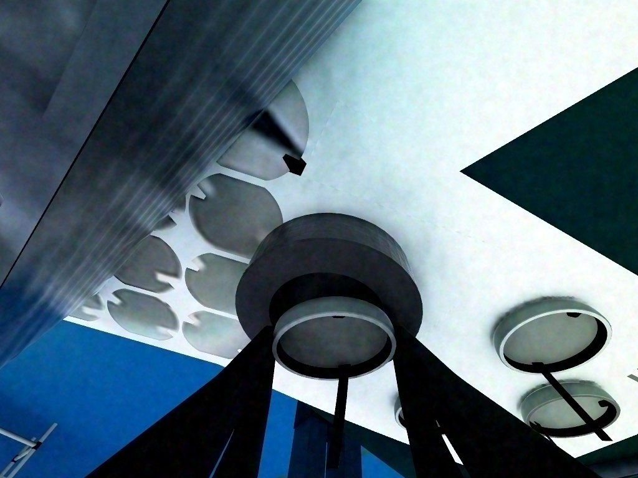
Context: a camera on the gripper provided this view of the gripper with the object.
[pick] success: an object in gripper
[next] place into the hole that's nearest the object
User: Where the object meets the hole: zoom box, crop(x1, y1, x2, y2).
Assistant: crop(150, 138, 490, 478)
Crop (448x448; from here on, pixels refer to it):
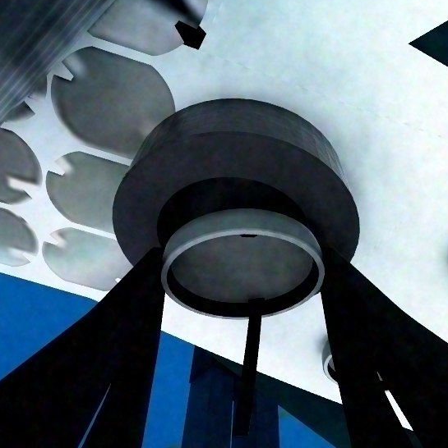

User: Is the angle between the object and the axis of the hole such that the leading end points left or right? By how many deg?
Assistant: 5.7 degrees left

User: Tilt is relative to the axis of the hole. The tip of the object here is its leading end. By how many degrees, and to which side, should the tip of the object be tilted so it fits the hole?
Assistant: 5.7° to the right

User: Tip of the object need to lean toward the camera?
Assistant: No

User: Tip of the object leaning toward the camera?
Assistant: Yes

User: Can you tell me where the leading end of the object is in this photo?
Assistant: (241,254)

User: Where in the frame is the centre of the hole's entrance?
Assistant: (232,238)

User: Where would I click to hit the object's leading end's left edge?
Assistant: (167,253)

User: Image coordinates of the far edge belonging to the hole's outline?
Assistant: (229,287)

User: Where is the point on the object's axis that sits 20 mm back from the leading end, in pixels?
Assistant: (244,320)

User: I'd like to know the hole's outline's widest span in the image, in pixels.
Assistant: 154

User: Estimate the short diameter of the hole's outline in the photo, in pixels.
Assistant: 110

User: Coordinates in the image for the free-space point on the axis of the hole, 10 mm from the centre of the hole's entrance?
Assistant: (230,263)

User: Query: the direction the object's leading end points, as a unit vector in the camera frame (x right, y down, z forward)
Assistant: [-0.01, -0.60, 0.80]

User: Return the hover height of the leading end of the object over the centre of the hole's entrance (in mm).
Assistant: 6

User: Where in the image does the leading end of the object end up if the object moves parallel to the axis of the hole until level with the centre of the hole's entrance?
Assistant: (241,239)

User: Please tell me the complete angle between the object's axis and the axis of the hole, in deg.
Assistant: 8.9
